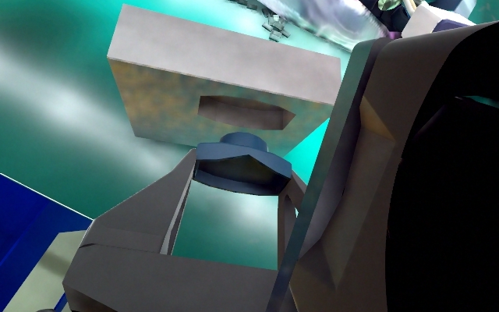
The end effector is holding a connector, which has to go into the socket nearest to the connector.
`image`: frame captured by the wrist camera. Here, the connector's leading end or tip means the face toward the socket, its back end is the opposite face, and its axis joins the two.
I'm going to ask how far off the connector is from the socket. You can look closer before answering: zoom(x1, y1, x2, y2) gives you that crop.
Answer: zoom(150, 40, 350, 240)
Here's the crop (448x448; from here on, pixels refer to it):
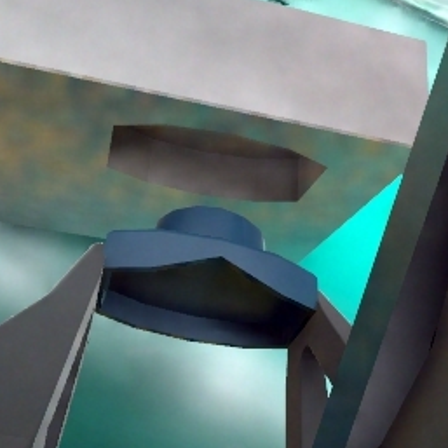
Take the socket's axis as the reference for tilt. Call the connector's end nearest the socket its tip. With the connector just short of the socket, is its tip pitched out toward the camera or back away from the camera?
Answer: Back away from the camera
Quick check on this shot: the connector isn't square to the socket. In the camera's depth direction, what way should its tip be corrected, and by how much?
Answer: Toward the camera, 15.9°
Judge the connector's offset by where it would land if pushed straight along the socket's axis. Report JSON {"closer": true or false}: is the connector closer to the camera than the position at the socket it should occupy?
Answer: {"closer": false}
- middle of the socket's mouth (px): [214, 167]
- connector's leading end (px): [210, 233]
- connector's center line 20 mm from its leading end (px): [203, 299]
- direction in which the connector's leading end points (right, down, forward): [0.06, -0.81, 0.59]
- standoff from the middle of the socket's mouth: 17.9 mm
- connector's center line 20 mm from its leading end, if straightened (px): [203, 308]
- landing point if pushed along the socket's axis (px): [215, 171]
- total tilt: 16.0 degrees
